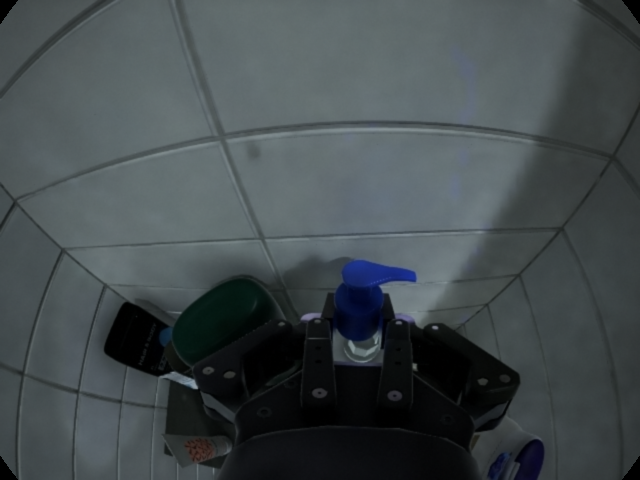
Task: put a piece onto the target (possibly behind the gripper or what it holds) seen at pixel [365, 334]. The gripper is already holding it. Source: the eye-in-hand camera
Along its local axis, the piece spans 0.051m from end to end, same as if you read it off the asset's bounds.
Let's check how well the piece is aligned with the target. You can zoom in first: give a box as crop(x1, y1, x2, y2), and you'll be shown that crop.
crop(270, 230, 410, 370)
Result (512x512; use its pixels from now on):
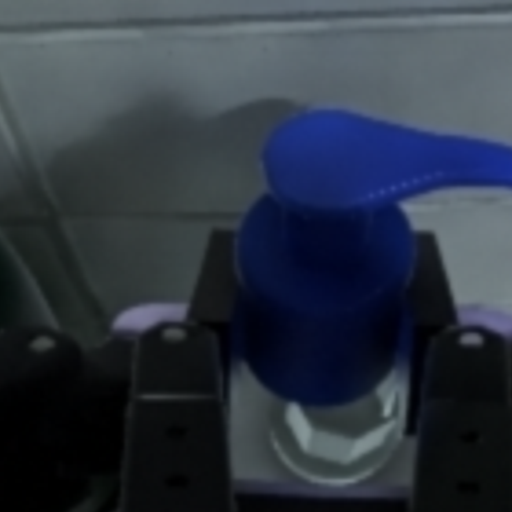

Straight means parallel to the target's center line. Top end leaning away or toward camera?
away

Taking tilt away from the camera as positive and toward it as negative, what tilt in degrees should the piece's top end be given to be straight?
-12.6°

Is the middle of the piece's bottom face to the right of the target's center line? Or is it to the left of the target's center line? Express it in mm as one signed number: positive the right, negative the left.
-7.7

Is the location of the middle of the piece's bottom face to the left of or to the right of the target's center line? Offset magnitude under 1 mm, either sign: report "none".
left

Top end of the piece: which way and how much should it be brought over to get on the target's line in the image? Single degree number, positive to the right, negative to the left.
4.6°

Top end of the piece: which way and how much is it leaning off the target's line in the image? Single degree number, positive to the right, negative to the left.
-4.6°

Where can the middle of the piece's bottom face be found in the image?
[320, 336]

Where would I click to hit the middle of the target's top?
[348, 382]

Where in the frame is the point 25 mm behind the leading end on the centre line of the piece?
[324, 259]

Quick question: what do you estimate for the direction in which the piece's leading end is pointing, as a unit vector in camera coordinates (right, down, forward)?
[0.08, 0.75, 0.66]

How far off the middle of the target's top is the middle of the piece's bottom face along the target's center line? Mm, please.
Can't tell exactly from this far: probably 13 to 35 mm. A closer look would help.

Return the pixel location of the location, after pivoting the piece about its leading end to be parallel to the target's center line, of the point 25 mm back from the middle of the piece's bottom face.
[329, 290]

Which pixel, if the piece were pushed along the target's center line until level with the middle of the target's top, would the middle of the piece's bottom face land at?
[313, 373]
